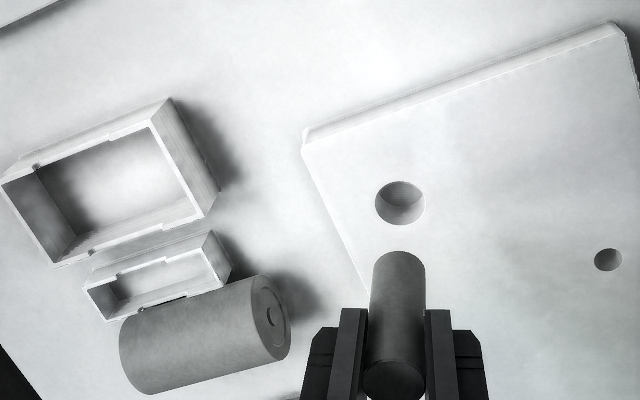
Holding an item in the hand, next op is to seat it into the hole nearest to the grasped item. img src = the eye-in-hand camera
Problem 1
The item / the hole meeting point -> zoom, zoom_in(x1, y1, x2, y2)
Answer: zoom_in(200, 50, 550, 400)
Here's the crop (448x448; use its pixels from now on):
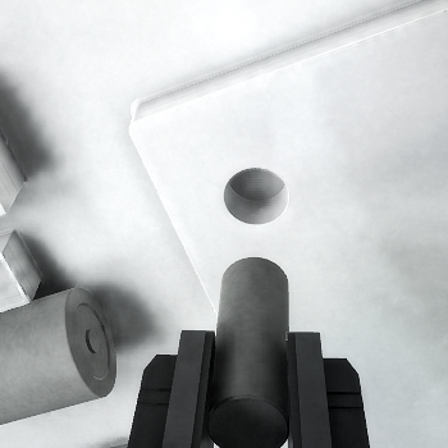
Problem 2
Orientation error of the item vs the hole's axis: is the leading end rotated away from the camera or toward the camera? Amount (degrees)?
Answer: toward, 1°
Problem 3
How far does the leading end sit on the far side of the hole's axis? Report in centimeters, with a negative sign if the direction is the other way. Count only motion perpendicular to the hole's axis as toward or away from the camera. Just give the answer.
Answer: 0.7
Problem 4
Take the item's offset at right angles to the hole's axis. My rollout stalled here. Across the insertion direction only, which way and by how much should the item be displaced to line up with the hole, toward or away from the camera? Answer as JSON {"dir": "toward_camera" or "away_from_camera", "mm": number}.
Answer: {"dir": "toward_camera", "mm": 7}
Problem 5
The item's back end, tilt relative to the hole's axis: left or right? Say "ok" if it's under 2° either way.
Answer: ok
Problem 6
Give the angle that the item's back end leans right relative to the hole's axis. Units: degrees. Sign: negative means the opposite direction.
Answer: 0
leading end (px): [254, 284]
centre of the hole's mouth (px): [256, 196]
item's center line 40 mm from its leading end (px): [249, 396]
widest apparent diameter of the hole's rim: 64 px
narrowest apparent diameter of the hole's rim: 56 px
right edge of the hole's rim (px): [288, 198]
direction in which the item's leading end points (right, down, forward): [0.12, -0.47, 0.87]
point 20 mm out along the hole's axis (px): [253, 235]
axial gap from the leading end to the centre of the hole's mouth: 3.0 cm
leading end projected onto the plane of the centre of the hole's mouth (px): [257, 221]
